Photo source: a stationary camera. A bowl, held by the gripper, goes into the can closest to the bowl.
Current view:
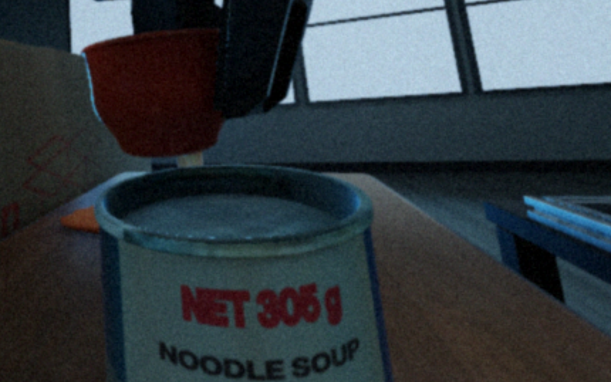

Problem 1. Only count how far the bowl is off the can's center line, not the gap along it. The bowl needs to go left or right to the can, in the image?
Right
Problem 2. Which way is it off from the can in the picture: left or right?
Left
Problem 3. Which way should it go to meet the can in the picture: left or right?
Right
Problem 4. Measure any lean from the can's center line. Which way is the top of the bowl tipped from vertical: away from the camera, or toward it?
toward
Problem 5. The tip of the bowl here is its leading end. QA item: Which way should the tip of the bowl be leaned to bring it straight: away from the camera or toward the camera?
The tip should be leaned 3° toward the camera.
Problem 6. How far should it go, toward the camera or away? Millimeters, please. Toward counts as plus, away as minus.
+11.4 mm
